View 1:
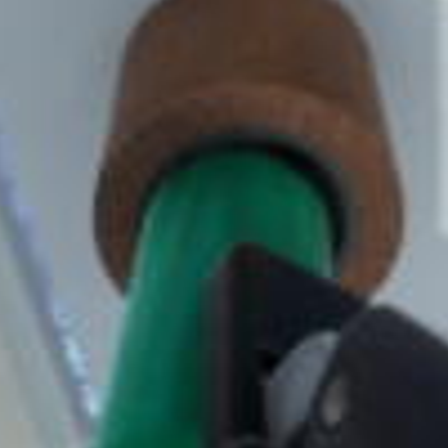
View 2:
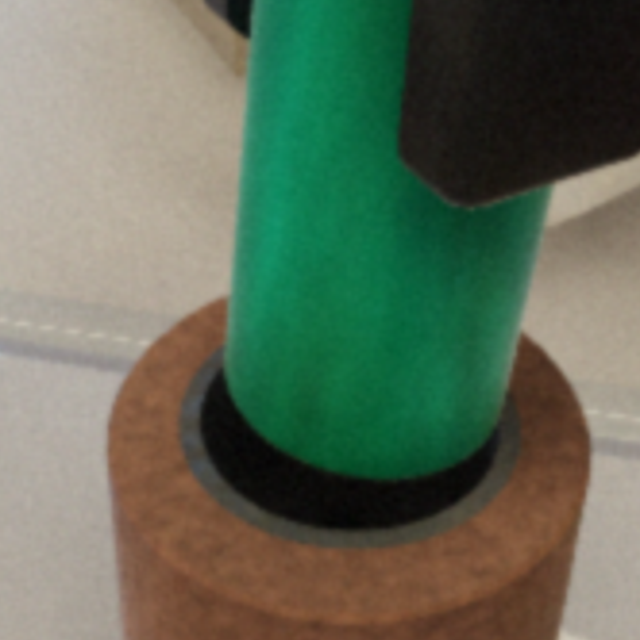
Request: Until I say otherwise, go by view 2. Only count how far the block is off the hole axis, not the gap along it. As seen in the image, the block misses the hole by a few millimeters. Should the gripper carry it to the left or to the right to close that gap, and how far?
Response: To the left, 1 mm
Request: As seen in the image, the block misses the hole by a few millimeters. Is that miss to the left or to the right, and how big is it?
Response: To the right, 1 mm
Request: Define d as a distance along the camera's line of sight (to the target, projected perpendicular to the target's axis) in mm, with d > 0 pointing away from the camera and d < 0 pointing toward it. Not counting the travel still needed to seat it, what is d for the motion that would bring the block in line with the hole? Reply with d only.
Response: -2
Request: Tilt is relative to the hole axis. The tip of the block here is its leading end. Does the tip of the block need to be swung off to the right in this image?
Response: Yes.
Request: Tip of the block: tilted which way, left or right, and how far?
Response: 5.3° to the left
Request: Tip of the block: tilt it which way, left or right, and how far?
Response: 5.3° to the right
